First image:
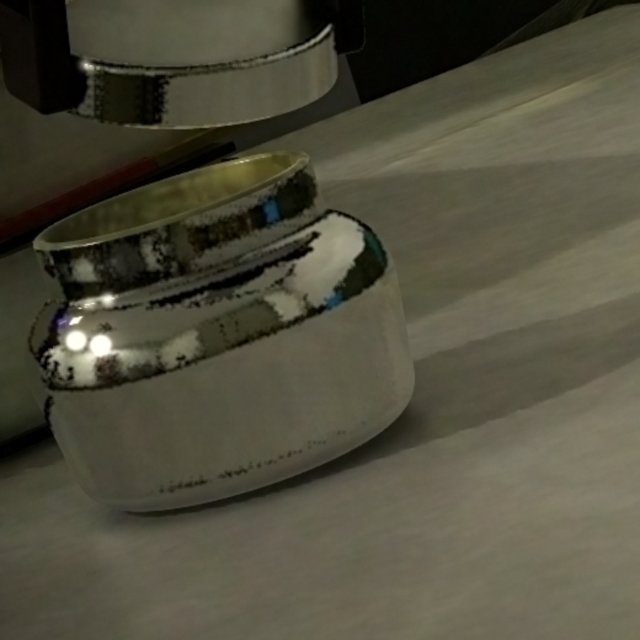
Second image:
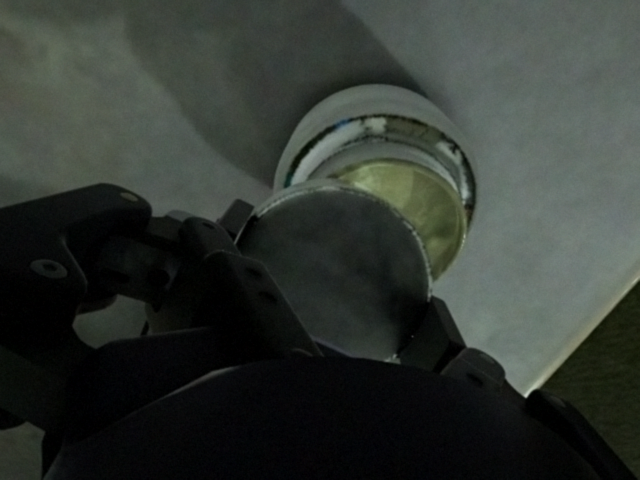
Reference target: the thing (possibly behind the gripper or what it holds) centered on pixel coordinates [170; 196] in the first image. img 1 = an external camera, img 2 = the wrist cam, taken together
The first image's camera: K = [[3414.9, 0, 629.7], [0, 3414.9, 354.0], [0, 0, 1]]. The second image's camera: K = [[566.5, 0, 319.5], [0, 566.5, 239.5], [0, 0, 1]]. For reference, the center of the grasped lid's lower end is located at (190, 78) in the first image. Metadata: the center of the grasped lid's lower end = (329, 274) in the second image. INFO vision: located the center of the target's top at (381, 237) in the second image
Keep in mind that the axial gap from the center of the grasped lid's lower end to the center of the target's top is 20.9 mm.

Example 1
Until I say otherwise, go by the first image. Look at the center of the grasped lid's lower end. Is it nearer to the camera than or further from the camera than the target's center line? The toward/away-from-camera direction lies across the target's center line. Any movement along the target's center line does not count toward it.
further
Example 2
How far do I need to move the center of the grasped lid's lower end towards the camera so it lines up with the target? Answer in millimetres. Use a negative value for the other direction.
14.1
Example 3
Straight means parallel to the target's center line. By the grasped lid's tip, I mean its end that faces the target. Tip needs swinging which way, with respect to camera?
Toward the camera.
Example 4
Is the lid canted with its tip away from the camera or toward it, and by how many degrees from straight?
Tip away from the camera, 13.6°
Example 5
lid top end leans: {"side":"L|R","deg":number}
{"side":"R","deg":13.9}
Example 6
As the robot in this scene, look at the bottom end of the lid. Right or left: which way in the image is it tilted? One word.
left
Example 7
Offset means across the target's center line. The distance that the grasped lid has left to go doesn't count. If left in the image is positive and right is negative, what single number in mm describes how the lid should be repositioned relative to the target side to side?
+11.9 mm
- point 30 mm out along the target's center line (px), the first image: (125, 61)
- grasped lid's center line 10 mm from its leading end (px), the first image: (187, 34)
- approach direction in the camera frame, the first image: [0.28, 0.93, 0.22]
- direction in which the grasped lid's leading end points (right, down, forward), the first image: [0.00, 0.92, 0.40]
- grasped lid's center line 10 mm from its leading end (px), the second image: (329, 284)
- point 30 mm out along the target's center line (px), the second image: (387, 290)
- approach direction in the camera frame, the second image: [0.02, -0.56, 0.83]
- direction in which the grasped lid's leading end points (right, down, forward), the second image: [0.01, -0.26, 0.97]
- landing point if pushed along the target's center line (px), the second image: (329, 238)
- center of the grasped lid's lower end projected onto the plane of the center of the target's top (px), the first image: (220, 171)
